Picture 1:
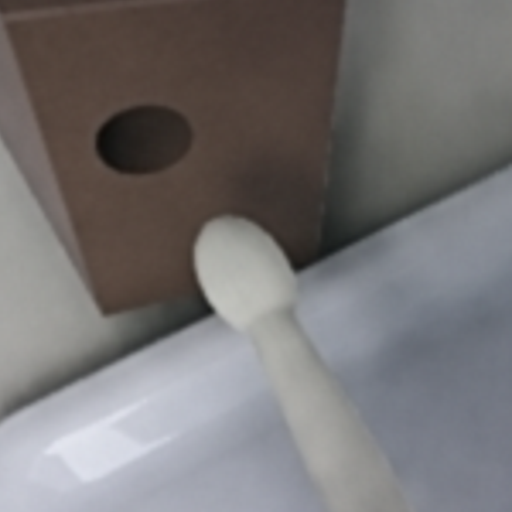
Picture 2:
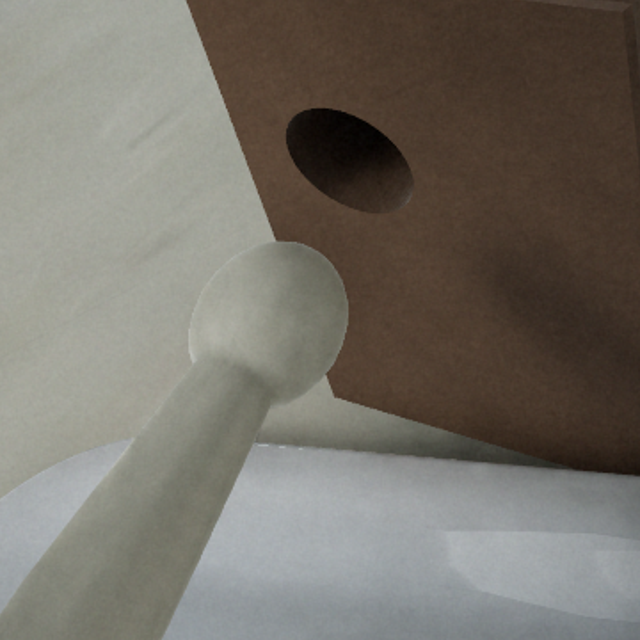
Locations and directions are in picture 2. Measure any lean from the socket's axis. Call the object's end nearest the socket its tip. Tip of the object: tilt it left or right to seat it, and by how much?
Right by 3°

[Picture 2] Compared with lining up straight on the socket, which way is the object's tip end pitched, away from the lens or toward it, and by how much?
Toward the lens, 2°

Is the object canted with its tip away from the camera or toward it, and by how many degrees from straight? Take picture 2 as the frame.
Tip toward the camera, 2°

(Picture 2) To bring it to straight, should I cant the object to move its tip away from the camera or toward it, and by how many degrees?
Tip away from the camera, 2°

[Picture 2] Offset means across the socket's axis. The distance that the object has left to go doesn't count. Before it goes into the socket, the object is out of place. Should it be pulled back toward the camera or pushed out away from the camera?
Pushed out

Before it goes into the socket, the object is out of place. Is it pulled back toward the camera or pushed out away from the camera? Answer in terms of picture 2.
Pulled back

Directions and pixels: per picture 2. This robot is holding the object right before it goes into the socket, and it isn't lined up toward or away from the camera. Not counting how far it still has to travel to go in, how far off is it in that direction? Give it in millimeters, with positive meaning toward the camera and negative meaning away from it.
+3.6 mm

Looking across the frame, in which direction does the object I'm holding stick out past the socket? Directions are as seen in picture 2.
To the right.

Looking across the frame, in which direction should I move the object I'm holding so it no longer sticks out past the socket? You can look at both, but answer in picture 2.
To the left.
